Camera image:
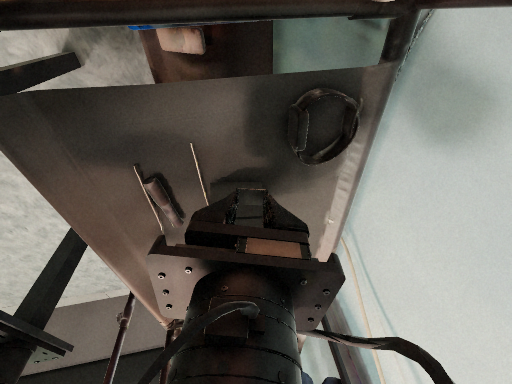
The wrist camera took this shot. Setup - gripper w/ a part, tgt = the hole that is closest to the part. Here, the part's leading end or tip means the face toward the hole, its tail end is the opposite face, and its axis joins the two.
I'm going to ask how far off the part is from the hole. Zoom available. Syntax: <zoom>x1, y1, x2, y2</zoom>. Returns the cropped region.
<zoom>220, 150, 320, 250</zoom>
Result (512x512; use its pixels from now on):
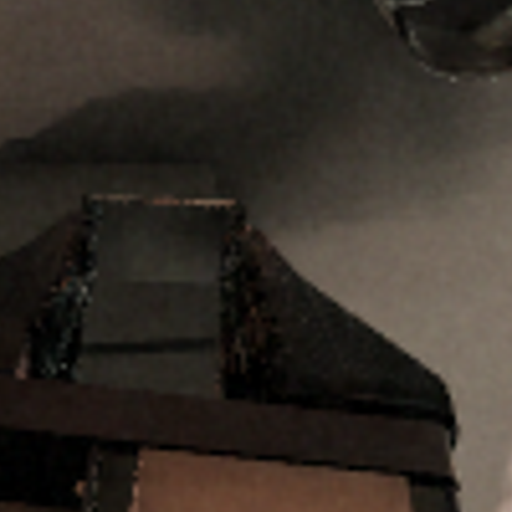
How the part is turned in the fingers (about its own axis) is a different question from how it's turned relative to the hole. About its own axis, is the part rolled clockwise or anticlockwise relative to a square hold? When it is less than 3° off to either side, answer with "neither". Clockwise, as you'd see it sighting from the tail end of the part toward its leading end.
Anticlockwise
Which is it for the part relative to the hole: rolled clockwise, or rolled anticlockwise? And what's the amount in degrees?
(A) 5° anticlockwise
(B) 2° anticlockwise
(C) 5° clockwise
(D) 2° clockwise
C
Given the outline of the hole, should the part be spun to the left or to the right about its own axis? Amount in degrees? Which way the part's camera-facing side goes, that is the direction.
Right, 5°
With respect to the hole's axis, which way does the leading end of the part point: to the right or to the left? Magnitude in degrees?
0°
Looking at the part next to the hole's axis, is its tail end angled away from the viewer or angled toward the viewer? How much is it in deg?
0°
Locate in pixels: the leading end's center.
(157, 280)
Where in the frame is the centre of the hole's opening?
(150, 347)
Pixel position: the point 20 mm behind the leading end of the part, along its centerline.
(167, 199)
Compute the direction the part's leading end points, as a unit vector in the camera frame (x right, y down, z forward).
[-0.11, 0.78, 0.62]
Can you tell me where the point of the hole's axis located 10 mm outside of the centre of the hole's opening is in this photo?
(155, 312)
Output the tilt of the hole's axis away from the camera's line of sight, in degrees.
44°
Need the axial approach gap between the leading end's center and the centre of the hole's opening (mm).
19 mm
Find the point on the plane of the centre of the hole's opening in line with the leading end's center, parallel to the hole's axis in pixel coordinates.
(148, 348)
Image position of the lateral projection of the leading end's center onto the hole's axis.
(159, 279)
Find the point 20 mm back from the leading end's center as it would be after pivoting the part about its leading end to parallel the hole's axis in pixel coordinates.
(167, 199)
